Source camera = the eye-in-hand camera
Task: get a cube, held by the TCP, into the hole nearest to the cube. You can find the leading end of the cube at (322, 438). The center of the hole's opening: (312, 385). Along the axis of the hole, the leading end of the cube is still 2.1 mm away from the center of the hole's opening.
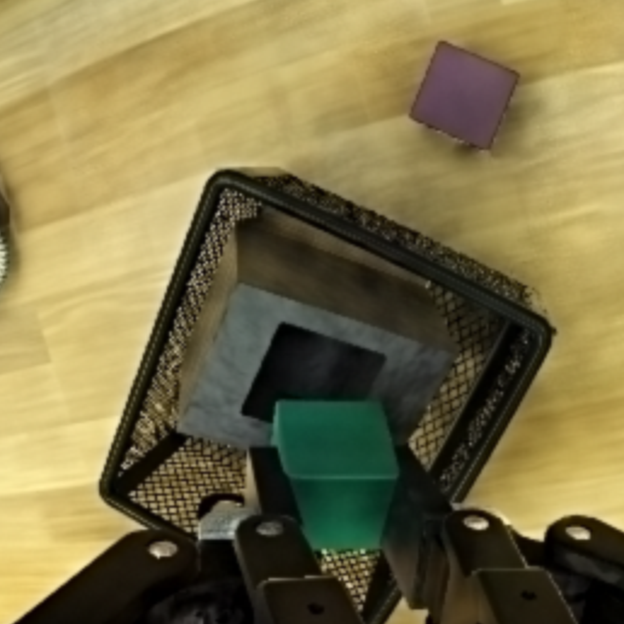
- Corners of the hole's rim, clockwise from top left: (280, 320), (388, 355), (340, 442), (238, 413)
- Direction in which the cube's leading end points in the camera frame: [-0.01, -0.61, 0.79]
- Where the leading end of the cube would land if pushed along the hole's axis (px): (321, 432)
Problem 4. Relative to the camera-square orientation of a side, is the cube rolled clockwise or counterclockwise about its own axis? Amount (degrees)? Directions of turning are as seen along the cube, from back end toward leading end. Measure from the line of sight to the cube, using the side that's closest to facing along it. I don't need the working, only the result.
15 degrees clockwise
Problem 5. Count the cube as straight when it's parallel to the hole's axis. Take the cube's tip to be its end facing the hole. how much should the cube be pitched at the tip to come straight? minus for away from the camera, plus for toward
-6°
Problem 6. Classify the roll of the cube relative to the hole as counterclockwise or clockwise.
Counterclockwise
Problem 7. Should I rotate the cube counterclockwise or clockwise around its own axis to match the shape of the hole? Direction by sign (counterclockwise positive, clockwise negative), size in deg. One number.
-17
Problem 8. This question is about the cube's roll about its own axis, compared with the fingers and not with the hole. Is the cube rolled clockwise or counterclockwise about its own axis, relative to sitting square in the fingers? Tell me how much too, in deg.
0 degrees
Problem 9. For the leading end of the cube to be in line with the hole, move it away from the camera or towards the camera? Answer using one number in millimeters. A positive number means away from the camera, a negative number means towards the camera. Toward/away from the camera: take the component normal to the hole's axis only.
-14.5
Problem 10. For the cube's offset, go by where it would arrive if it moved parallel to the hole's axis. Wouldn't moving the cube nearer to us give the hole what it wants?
Yes
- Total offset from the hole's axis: 14.5 mm
